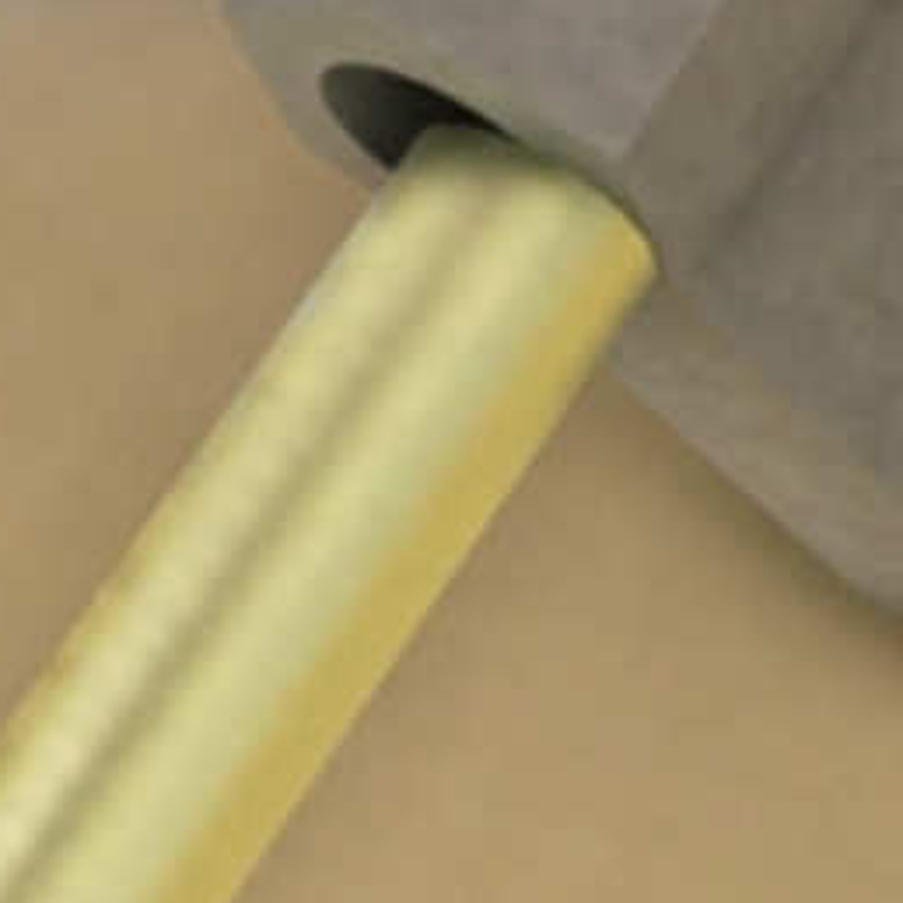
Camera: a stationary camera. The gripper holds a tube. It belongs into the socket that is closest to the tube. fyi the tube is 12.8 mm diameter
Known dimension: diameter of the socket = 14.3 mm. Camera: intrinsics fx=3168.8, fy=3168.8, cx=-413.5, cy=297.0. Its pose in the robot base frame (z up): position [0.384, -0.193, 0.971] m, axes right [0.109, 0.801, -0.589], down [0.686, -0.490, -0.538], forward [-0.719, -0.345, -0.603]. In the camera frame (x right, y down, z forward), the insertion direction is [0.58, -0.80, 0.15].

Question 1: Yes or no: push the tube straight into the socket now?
No. Move the tube 4.9 mm left and 1.7 mm farther from the camera. Then push it straight in.

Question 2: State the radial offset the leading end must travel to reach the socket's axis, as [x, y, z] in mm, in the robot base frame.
[-3.9, -2.9, 1.8]

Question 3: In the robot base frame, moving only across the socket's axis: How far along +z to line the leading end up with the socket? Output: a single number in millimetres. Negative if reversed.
1.8

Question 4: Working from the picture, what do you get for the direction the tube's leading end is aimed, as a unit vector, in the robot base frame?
[-0.60, 0.80, -0.03]
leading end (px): [533, 208]
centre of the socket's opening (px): [447, 153]
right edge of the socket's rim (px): [575, 233]
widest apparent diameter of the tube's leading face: 273 px
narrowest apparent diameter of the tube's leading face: 95 px
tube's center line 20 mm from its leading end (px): [303, 542]
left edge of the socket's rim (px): [320, 74]
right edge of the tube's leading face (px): [650, 282]
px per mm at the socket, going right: 20.9
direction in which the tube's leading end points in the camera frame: [0.59, -0.79, 0.17]

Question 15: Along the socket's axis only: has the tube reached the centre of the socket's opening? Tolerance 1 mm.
yes
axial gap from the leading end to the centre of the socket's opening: 0.6 mm
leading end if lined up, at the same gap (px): [440, 163]
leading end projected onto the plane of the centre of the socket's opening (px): [541, 197]
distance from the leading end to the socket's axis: 5.2 mm
